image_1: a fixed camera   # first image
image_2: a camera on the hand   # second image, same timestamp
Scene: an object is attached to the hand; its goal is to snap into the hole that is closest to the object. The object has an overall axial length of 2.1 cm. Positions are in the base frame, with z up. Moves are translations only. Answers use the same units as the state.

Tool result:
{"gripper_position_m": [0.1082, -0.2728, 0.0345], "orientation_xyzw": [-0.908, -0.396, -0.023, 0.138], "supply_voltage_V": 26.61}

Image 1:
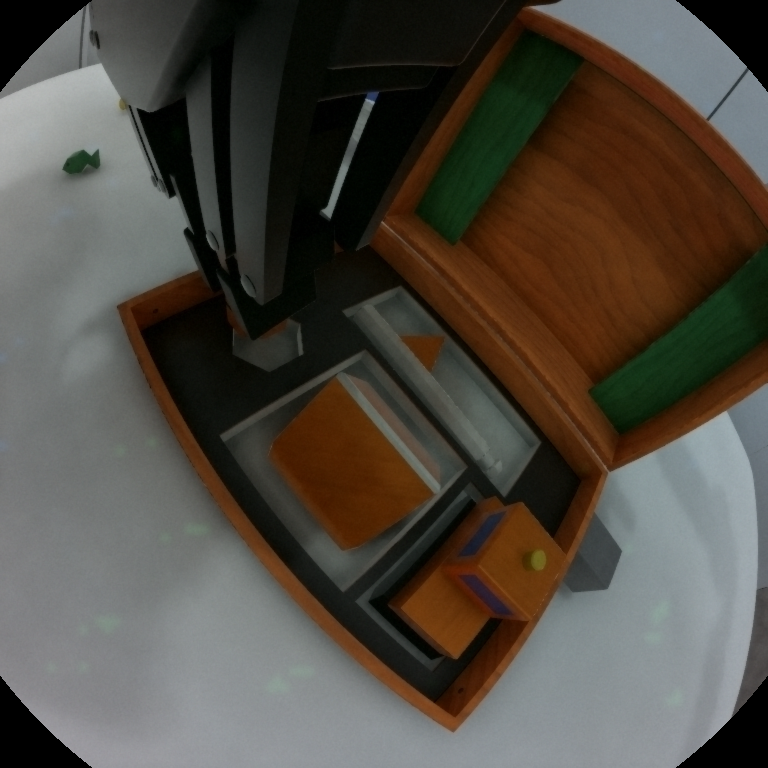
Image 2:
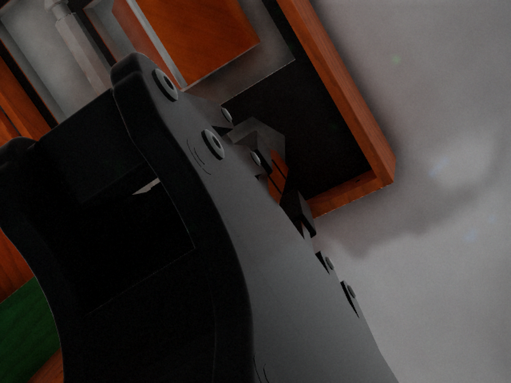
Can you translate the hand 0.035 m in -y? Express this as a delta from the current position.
[0.0000, -0.0350, 0.0000]
